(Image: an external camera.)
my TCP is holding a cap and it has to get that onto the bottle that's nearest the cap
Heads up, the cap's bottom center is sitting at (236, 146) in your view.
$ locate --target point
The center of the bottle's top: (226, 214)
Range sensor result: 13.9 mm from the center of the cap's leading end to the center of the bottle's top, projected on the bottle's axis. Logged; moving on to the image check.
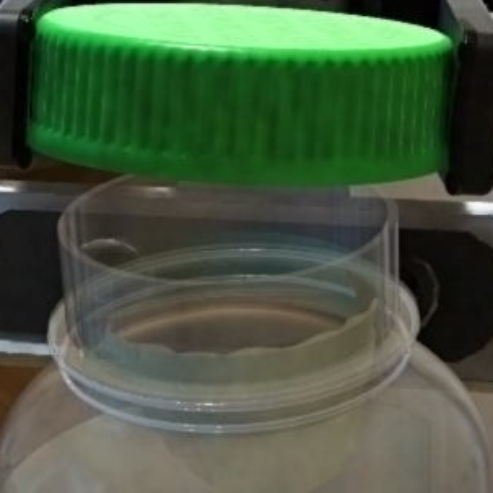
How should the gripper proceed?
Swing the cap's tail end 6° to the left and 11° nearer to the camera, pivoting on its bottom. Move the cap 1.8 mm to the left and 9.3 mm further from the camera. Then slide it straight on.
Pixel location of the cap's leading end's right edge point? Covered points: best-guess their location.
(449, 157)
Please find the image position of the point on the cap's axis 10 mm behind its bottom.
(240, 74)
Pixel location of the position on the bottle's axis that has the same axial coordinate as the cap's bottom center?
(222, 124)
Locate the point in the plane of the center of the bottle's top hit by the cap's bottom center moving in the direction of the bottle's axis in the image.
(240, 238)
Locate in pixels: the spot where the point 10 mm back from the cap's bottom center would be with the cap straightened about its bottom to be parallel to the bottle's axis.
(233, 77)
